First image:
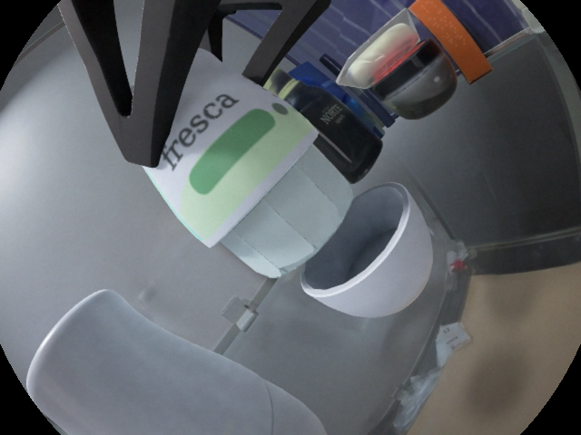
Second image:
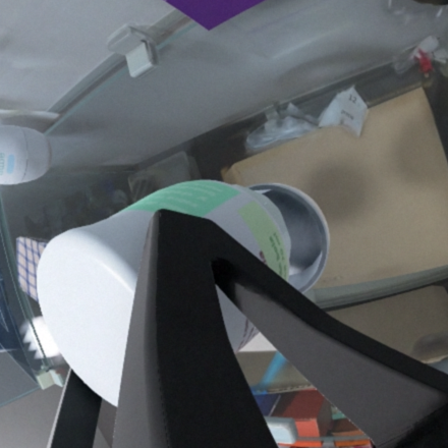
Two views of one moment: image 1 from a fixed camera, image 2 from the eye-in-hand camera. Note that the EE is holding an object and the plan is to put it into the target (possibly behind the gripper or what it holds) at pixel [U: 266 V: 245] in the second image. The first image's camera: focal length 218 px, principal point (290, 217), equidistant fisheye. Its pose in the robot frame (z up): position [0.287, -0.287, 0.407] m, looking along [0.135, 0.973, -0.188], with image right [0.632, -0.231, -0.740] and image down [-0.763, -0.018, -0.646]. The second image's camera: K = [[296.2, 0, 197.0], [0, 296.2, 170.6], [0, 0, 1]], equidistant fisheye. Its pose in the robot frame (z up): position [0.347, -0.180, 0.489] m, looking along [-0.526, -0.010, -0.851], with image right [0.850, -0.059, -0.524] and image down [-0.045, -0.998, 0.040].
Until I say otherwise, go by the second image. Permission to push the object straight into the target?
Not yet. Tilt the object's back end 3° up in the image, pivoting on its leading end. Move the object 9.1 mm right and 4.3 mm down in the image. Then slide it straight in.
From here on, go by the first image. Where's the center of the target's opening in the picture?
(349, 233)
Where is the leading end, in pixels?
(304, 228)
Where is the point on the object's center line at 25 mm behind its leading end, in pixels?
(254, 180)
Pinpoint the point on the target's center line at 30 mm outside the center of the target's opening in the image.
(289, 178)
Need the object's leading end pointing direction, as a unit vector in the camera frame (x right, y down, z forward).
[0.71, 0.67, 0.23]
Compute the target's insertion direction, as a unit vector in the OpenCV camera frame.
[0.74, 0.65, 0.19]
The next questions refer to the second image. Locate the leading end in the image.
(234, 241)
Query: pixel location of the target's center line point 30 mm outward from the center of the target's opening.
(237, 268)
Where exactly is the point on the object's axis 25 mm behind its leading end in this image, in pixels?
(204, 264)
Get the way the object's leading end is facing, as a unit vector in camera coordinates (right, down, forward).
[0.49, -0.09, 0.86]
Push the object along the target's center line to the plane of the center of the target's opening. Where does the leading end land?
(247, 233)
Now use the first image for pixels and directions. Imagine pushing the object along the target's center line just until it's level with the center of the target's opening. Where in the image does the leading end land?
(329, 250)
